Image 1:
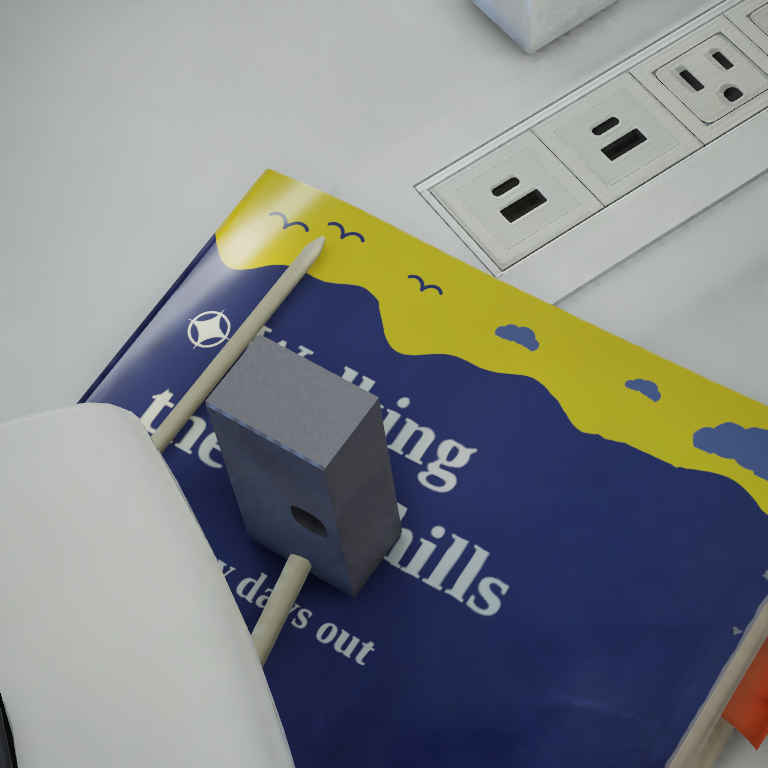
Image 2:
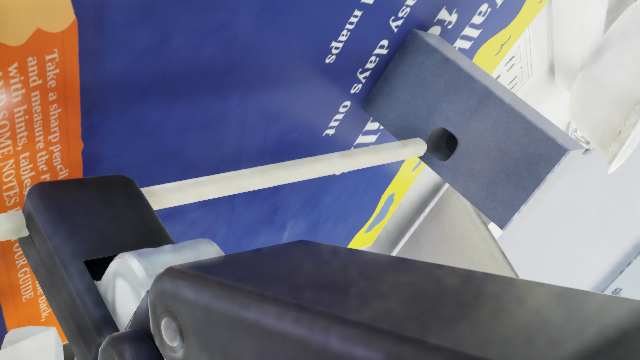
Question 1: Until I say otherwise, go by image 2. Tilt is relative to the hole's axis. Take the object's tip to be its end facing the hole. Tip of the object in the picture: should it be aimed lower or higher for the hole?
lower

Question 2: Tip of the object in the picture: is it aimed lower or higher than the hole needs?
higher

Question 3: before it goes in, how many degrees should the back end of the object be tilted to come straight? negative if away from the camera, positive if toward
+10°

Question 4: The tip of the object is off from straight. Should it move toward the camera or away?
away

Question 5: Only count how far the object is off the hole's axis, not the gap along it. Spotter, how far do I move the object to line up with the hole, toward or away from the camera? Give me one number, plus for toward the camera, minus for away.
+4.1 mm
